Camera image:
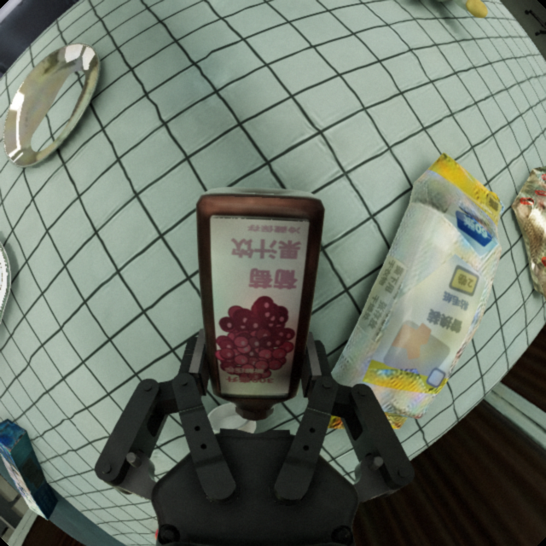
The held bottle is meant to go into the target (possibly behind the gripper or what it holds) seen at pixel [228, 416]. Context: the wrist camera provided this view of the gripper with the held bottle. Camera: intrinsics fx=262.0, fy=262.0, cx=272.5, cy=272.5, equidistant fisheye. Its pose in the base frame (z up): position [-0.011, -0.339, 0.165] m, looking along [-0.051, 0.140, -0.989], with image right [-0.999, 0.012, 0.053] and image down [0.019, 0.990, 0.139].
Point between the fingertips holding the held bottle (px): (255, 343)
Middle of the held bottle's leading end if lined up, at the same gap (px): (226, 410)
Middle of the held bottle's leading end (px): (254, 404)
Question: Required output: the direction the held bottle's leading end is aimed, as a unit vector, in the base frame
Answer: [0.05, 0.96, -0.28]
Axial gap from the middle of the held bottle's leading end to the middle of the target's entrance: 6 mm
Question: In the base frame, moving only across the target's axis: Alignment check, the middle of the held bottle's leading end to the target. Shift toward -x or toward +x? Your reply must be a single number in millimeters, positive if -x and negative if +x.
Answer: -21
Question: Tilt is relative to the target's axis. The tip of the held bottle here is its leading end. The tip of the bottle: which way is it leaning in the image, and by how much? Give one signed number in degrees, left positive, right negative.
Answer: 8°
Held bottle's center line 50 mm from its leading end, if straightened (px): (239, 347)
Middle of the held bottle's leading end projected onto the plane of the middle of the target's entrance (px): (256, 410)
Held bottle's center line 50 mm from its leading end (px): (255, 357)
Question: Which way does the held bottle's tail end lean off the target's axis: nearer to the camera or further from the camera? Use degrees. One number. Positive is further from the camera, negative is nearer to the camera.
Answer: -19
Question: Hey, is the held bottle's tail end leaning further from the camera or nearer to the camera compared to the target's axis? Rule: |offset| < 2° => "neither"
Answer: Nearer
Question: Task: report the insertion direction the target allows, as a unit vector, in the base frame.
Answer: [-0.17, 0.99, 0.00]
